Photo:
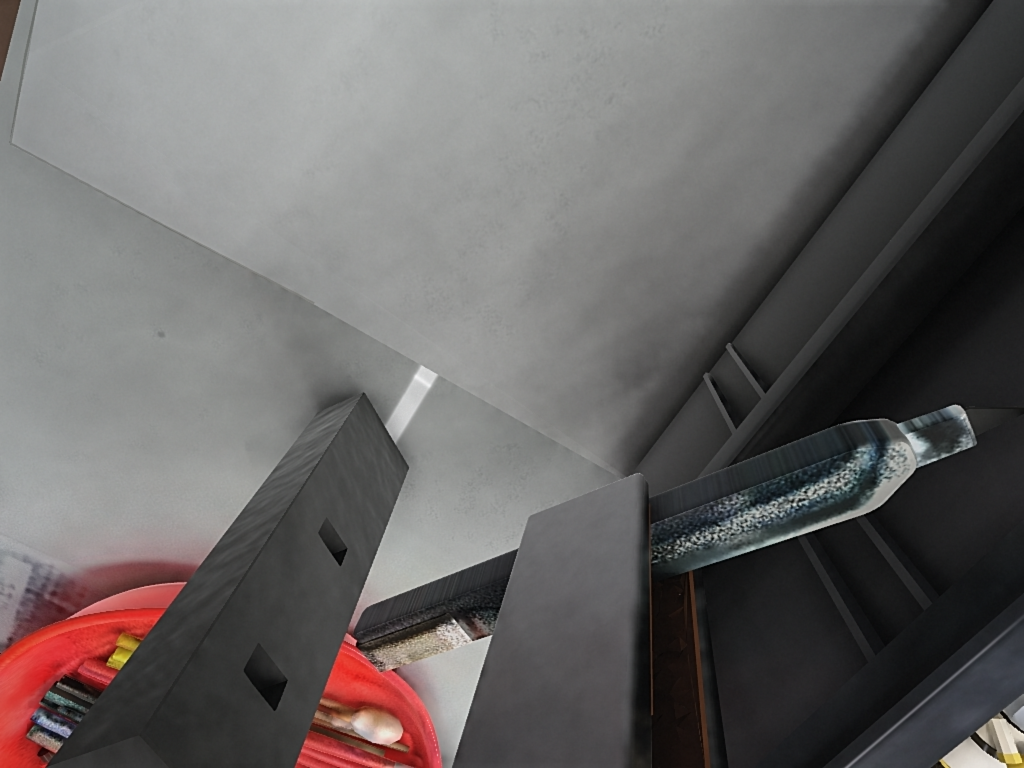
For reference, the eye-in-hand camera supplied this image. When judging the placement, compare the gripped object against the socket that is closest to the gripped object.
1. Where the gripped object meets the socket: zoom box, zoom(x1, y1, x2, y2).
zoom(210, 408, 570, 768)
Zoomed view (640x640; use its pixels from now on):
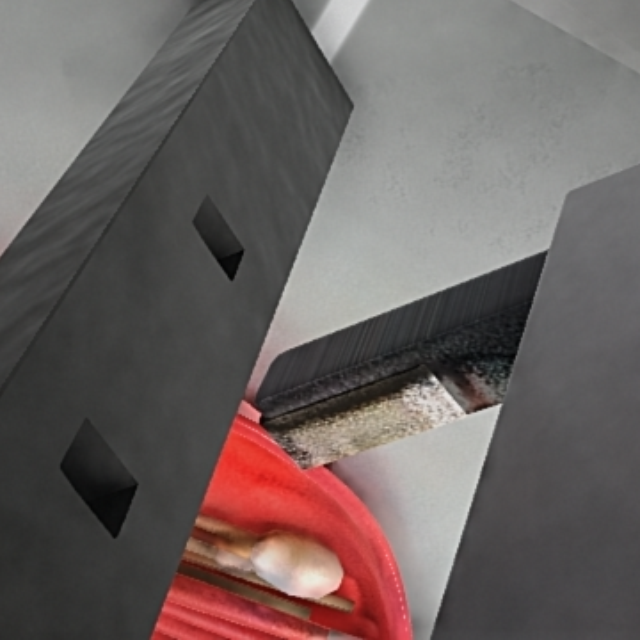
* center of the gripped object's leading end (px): [282, 417]
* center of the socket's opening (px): [100, 477]
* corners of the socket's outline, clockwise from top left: [86, 416], [140, 486], [115, 540], [57, 468]
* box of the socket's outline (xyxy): [57, 416, 140, 540]
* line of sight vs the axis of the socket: 52°
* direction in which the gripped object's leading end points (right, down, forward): [-0.83, 0.42, 0.37]
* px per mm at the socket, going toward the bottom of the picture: 7.5
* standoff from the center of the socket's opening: 28.6 mm
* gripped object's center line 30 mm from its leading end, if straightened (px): [476, 350]
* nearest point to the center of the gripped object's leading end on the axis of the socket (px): [274, 417]
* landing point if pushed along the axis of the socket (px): [110, 477]
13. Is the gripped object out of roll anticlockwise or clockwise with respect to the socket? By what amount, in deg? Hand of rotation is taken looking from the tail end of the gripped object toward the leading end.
anticlockwise, 2°
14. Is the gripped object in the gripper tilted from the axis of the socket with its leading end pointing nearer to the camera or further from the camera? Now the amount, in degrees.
further, 11°
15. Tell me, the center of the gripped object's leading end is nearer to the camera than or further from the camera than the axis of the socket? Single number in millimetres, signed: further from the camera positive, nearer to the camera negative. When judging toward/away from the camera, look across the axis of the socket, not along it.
2.1
